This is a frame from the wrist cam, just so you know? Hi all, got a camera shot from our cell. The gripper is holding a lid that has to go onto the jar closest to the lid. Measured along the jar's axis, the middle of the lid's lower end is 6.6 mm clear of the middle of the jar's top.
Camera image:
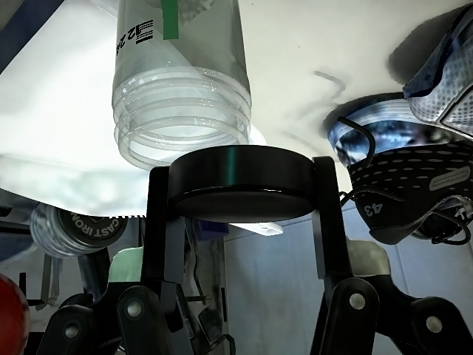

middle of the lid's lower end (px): (242, 173)
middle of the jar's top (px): (185, 153)
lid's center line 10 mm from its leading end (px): (242, 201)
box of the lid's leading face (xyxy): [169, 144, 315, 192]
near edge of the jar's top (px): (177, 121)
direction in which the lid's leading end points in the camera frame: [0.00, -0.95, 0.32]
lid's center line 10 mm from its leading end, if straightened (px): (244, 201)
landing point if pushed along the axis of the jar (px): (240, 156)
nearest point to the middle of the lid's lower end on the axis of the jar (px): (185, 171)
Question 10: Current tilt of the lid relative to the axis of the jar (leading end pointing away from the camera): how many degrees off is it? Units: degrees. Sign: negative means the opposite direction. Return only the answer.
-2
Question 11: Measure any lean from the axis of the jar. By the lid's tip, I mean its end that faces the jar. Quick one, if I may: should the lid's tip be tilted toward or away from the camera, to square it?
Away
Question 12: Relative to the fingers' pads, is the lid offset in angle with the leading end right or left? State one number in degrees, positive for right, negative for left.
2
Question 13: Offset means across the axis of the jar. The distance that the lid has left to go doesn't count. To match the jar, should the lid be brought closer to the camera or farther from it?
Closer
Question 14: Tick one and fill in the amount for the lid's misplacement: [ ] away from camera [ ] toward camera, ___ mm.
Away from camera, 5 mm
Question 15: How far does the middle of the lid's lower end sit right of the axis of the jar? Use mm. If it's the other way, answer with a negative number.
19
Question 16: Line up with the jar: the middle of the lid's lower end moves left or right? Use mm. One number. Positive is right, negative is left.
-19
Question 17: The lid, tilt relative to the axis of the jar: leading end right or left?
right
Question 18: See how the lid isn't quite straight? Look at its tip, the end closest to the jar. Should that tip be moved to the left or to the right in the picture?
Left
